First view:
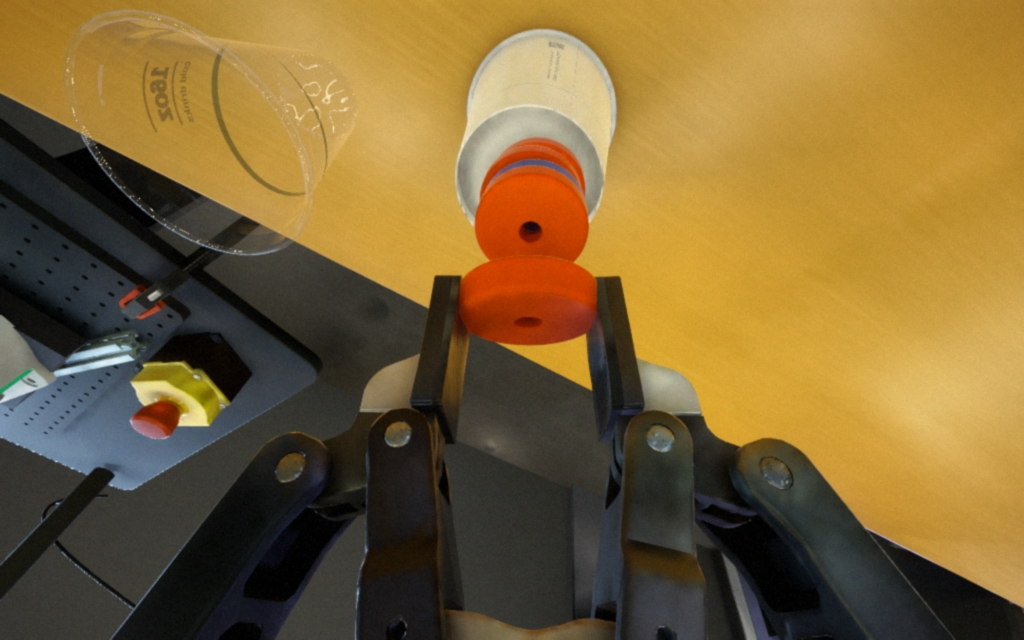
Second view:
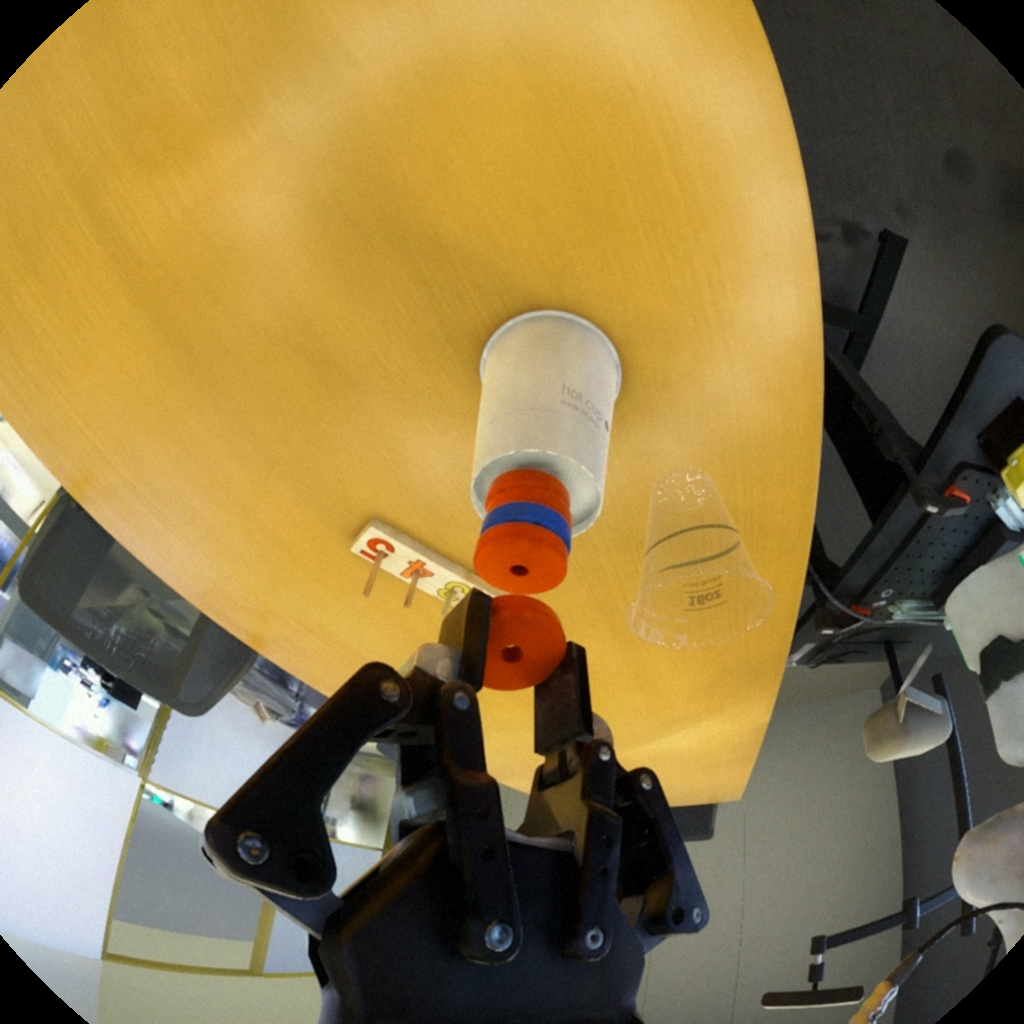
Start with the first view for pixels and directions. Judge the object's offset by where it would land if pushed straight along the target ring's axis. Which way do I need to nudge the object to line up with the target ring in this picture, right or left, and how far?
Left, 2 mm

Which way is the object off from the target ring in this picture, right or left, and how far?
Right, 2 mm

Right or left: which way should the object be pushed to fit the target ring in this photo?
It should be pushed to the left.

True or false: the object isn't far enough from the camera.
False

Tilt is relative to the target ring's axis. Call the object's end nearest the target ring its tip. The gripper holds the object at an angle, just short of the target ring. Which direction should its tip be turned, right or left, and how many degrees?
Right, 6 degrees

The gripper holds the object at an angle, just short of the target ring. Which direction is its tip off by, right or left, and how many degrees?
Left, 6 degrees

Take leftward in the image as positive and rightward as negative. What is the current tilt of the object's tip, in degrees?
6°

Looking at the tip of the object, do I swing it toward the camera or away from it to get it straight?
Away

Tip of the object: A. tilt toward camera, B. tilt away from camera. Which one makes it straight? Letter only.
B

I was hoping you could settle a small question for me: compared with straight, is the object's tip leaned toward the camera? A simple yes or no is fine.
Yes
